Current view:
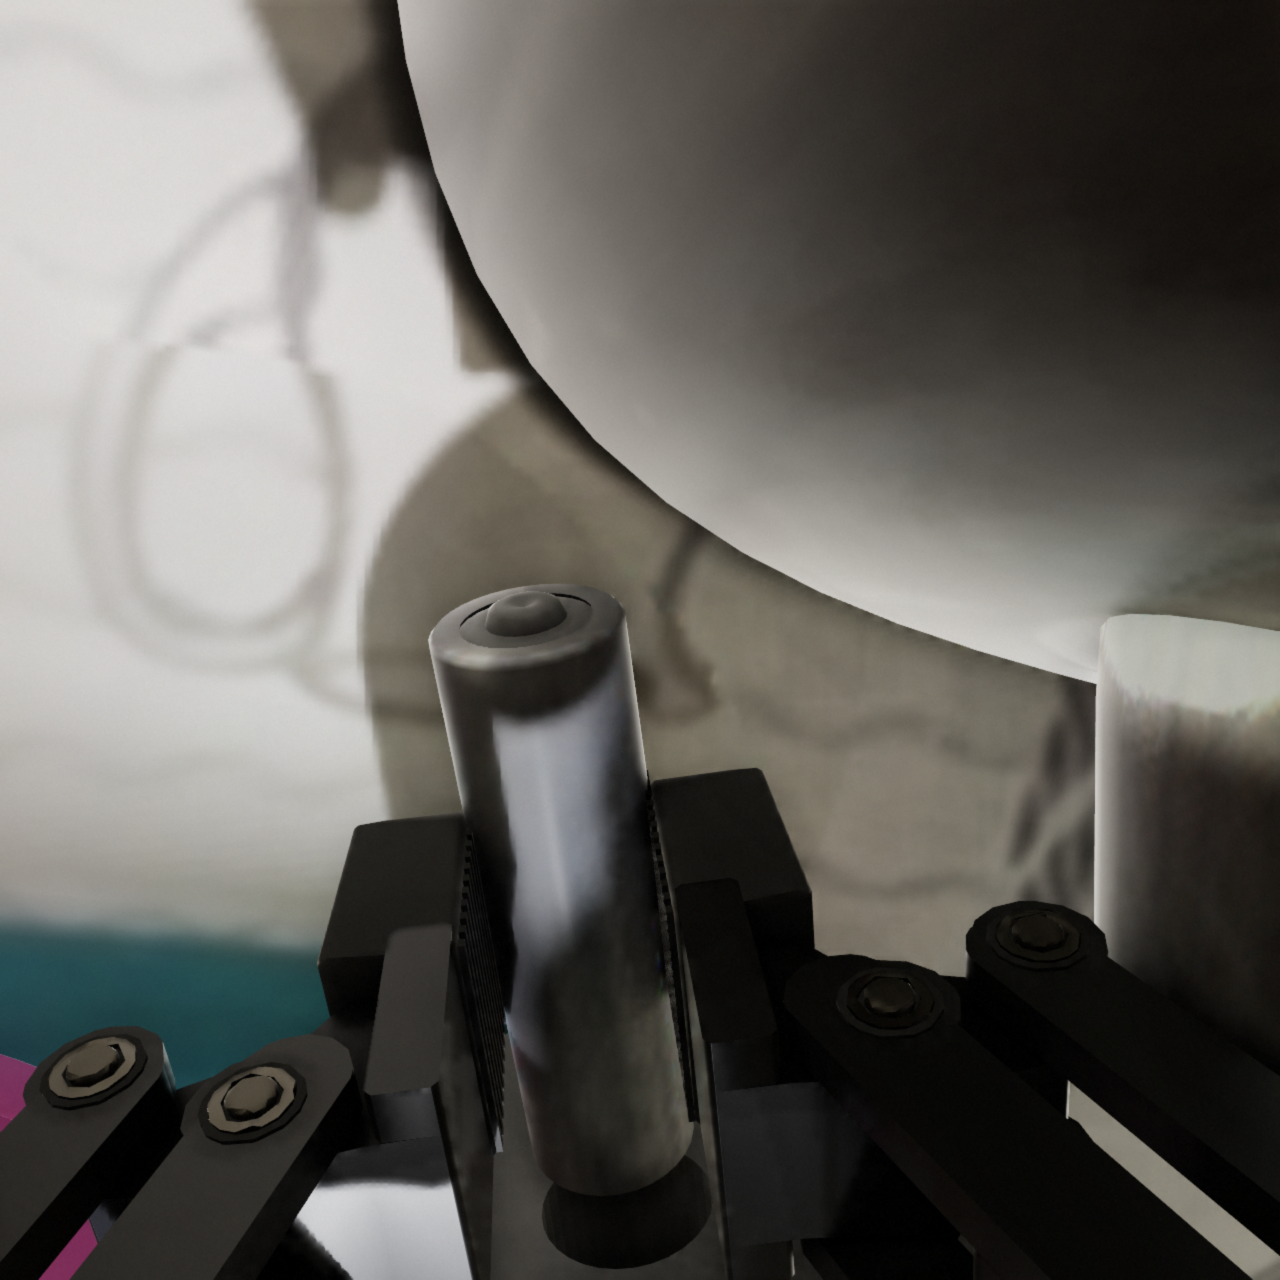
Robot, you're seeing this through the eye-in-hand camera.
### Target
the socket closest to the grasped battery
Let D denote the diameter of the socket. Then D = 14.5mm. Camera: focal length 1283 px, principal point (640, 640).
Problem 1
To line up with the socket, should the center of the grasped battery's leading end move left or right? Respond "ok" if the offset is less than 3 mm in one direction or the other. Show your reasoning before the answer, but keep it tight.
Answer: Leading end at (613, 1134), socket at (627, 1202)
Gap along the axis ≈ 6.9 mm
Pushed straight in, it lands at (623, 1203)
Its miss has a component of 4.2 px left
Scale that way ≈ 11.89 px/mm
Offset = 4.2 / 11.89 = 0.4 mm
Answer: ok
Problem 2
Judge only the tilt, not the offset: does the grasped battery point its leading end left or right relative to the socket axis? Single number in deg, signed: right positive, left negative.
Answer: +1
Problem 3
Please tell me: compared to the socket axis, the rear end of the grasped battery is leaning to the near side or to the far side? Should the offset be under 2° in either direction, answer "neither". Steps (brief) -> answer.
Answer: Leading end at (613, 1134)
30 mm back along its center line: (561, 827)
If it were straight, that would be at (566, 804)
The difference has a component of 19.1 px to the near side
At about 5.63 px/mm, that's 19.1 / 5.63 = 3.4 mm
Its rear end leans asin(3.4 / 30) = 7° that way, so its leading end points to the far side
Answer: near side
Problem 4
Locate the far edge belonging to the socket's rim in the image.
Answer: (619, 1145)
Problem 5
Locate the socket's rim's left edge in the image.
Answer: (541, 1217)
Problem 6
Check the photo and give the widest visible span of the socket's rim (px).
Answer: 172 px
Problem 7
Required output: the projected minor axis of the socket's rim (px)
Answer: 122 px
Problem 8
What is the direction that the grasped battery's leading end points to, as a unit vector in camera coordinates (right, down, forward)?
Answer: [0.12, 0.91, 0.41]
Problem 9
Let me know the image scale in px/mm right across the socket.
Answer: 11.9
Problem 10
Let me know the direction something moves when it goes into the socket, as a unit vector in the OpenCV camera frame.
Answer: [0.11, 0.95, 0.30]
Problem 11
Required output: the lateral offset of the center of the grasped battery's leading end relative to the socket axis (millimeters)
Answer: 0.4 mm
